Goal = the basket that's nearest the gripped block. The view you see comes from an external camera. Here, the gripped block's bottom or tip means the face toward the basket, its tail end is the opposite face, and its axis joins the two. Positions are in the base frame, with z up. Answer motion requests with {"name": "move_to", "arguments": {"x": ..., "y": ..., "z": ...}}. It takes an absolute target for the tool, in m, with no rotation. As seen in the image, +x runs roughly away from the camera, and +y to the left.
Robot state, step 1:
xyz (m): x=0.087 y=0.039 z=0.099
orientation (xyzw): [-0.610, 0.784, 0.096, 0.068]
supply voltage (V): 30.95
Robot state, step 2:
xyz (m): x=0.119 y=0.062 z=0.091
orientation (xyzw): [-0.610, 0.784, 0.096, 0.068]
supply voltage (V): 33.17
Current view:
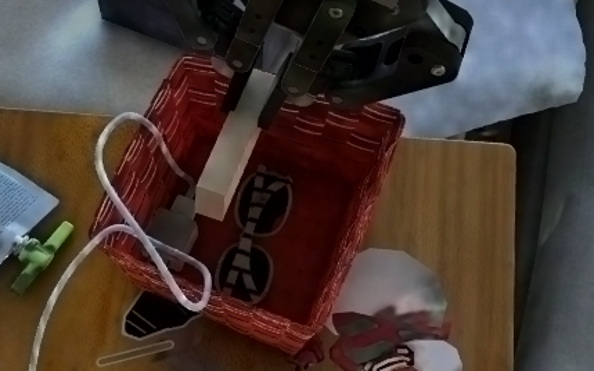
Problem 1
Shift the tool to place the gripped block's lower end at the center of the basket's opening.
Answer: {"name": "move_to", "arguments": {"x": 0.113, "y": 0.055, "z": 0.075}}
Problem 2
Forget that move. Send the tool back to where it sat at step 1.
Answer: {"name": "move_to", "arguments": {"x": 0.087, "y": 0.039, "z": 0.099}}
